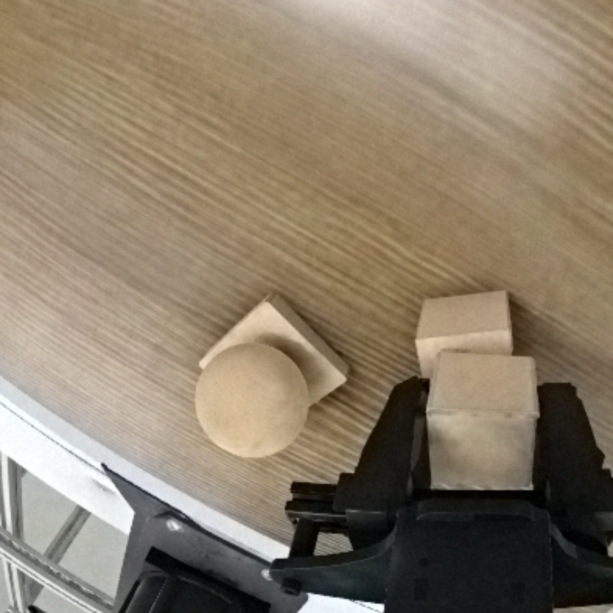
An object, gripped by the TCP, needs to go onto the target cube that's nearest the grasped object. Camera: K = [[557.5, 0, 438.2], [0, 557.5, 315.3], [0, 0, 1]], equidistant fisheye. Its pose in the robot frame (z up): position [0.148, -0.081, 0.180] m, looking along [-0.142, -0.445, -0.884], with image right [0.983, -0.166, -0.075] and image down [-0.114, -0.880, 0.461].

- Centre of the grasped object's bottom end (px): (483, 393)
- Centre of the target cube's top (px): (468, 373)
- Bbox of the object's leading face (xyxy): [435, 350, 536, 431]
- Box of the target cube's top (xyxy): [413, 329, 519, 412]
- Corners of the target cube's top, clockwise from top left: (413, 339), (510, 329), (519, 404), (429, 412)
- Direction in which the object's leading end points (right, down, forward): [0.09, -0.48, 0.87]
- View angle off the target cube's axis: 33 degrees
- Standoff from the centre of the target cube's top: 2.1 mm
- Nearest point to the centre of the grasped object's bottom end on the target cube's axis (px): (467, 376)
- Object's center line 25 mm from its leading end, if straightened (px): (482, 442)
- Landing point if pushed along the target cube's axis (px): (483, 389)
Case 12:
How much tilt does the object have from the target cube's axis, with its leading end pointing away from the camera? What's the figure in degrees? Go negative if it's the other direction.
-1
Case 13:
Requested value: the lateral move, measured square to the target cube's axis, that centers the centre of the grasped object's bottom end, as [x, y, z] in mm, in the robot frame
[-4.2, 7.0, 0.0]
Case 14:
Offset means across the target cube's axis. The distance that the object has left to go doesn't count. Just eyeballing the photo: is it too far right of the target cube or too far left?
It's too far right.
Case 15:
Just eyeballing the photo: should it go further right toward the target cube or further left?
It should go further left.
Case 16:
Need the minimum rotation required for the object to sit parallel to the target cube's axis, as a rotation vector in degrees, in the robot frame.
[-1, 1, 0]
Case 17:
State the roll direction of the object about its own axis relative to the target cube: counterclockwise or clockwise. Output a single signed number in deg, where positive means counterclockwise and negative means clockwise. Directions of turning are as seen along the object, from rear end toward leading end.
-11
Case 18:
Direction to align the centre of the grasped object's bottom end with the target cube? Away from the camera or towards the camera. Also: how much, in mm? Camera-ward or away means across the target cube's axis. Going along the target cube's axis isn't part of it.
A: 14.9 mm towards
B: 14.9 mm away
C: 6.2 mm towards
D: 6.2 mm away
C
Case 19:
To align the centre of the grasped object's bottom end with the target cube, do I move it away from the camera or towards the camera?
Towards
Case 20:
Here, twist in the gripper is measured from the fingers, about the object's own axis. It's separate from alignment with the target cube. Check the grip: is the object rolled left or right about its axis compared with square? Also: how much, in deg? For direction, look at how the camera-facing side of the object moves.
Right, 4 degrees
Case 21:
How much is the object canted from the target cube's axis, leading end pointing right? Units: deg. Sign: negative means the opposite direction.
1
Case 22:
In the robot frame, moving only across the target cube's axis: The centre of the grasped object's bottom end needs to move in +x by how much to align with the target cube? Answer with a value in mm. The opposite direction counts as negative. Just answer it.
-4.2
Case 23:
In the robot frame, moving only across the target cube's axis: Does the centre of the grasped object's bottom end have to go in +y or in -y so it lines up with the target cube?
+y
